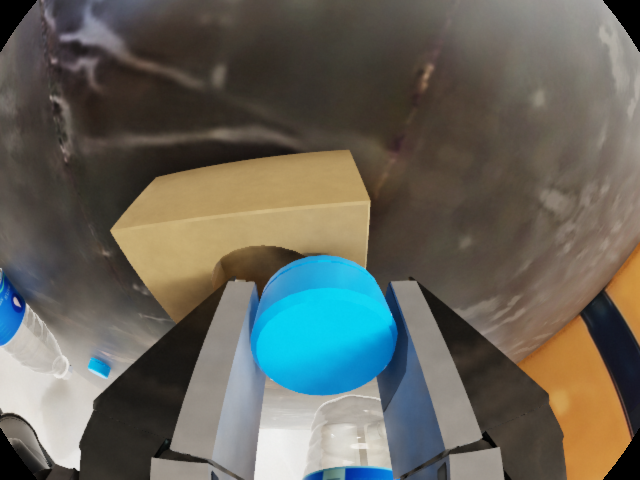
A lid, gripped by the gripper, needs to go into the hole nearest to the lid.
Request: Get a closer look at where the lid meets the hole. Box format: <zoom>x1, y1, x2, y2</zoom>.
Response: <zoom>150, 150, 470, 470</zoom>
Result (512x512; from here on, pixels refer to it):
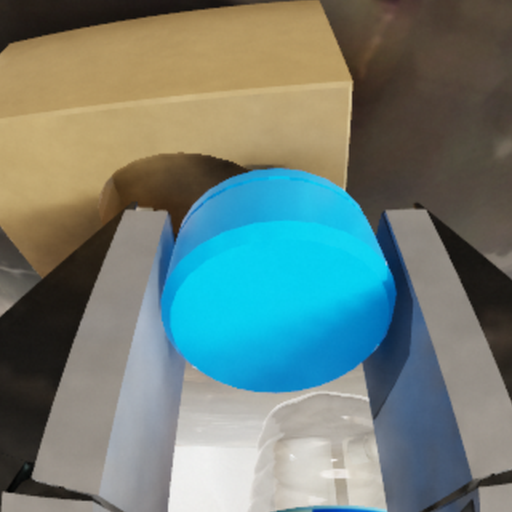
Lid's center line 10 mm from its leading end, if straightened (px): x=278, y=316
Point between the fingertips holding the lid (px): x=275, y=282
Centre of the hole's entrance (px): x=191, y=224
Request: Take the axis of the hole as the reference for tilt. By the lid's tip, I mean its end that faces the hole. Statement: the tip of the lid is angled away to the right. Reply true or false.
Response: true
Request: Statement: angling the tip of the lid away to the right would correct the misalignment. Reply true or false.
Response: false
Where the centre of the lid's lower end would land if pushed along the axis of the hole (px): x=272, y=221
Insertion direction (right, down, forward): [-0.05, -0.64, 0.76]
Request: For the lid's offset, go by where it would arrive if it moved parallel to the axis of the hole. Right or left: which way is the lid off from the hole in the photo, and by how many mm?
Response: Right, 13.3 mm
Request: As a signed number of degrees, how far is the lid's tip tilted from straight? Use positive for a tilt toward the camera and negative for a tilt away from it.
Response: -21°
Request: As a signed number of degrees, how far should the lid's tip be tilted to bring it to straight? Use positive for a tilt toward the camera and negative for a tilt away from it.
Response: +21°
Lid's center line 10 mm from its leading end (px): x=278, y=300
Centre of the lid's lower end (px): x=274, y=257
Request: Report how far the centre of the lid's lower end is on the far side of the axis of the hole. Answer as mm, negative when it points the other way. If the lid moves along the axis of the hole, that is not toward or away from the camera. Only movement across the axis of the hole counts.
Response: -1.5
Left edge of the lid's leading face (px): x=176, y=252
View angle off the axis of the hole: 52 degrees
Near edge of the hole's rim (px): x=185, y=152
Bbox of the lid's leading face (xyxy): [177, 167, 370, 326]
